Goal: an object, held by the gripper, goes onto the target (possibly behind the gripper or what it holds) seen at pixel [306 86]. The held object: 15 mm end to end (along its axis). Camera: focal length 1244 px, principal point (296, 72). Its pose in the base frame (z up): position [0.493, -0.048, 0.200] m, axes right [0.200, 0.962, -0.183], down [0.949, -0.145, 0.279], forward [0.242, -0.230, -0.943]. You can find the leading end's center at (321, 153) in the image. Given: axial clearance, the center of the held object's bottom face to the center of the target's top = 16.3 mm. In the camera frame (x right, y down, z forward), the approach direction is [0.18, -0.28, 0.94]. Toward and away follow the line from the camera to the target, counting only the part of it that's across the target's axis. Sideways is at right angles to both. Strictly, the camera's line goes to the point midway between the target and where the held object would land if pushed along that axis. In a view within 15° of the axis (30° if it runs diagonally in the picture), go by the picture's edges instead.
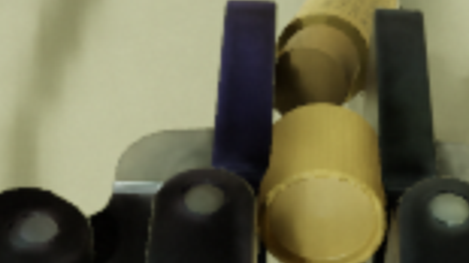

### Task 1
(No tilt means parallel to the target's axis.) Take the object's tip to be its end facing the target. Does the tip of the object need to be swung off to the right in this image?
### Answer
Yes.
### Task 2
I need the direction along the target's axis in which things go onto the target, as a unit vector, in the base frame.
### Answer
[0.00, 0.00, -1.00]
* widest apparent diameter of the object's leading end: 120 px
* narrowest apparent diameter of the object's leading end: 99 px
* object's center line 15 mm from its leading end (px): (321, 223)
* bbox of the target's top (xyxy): [265, 47, 346, 125]
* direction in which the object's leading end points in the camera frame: [0.02, -0.50, 0.87]
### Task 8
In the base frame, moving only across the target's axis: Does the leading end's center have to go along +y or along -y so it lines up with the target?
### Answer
-y
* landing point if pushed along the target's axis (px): (340, 113)
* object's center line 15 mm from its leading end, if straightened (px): (300, 196)
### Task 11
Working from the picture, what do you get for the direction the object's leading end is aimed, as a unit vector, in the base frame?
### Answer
[-0.26, -0.11, -0.96]
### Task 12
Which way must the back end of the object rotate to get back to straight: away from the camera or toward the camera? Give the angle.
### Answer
Toward the camera, 8°
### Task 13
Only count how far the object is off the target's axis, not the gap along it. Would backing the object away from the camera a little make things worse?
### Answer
Yes
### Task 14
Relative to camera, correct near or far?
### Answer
Near
